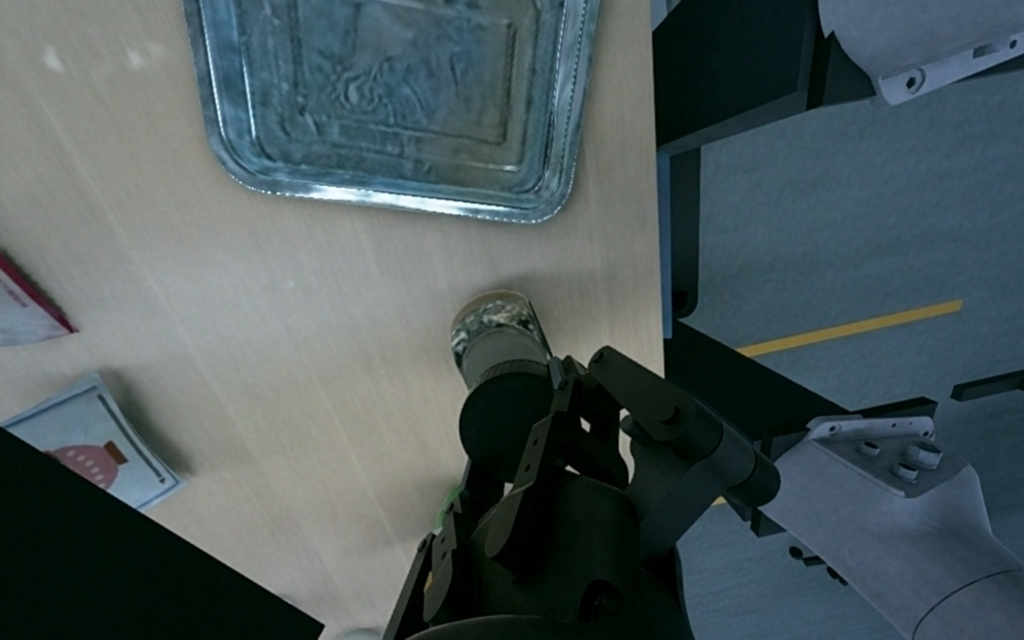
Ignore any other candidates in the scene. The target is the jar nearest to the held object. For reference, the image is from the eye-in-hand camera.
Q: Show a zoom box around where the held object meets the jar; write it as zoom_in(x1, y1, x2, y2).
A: zoom_in(430, 290, 610, 470)
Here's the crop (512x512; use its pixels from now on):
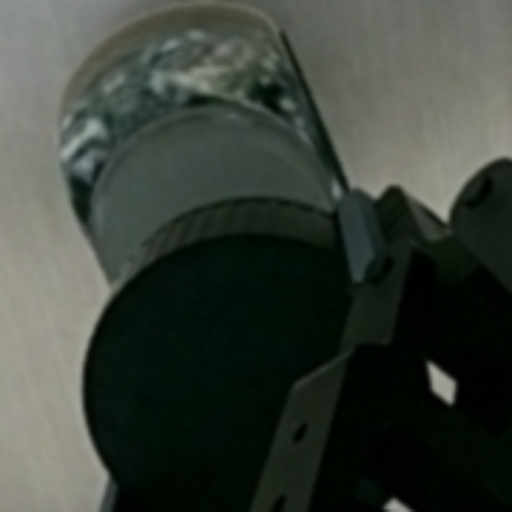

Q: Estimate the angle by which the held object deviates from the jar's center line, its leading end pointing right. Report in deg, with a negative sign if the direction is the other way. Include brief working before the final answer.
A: Leading end at (260, 346)
10 mm back along its center line: (258, 372)
If it were straight, that would be at (266, 378)
The difference has a component of 7.0 px left
At about 5.31 px/mm, that's 7.0 / 5.31 = 1.3 mm
Its tail end leans asin(1.3 / 10) = 7° that way, so its leading end points right
Answer: +7

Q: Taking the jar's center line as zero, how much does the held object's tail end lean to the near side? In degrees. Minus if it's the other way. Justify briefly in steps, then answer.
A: If it were straight, the held object would be seen about 37° from end-on
It's seen about 28° from end-on
Its tail end leans 37 - 28 = 9° to the near side, so its leading end points to the far side
Answer: +9

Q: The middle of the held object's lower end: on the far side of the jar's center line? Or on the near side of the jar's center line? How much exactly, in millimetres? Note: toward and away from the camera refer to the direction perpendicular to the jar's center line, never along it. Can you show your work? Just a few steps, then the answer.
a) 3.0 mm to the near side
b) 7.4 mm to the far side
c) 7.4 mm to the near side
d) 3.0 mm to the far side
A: Leading end at (260, 346), jar at (216, 248)
Gap along the axis ≈ 35.5 mm
Pushed straight on, it lands at (242, 255)
Its miss has a component of 10.9 px to the far side
Scale that way ≈ 3.69 px/mm
Offset = 10.9 / 3.69 = 3.0 mm
Answer: d

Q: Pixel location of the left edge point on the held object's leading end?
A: (106, 363)

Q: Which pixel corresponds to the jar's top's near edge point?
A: (198, 142)

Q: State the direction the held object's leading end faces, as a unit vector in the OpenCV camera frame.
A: [0.07, -0.19, 0.98]

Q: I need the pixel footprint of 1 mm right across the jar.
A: 4.2
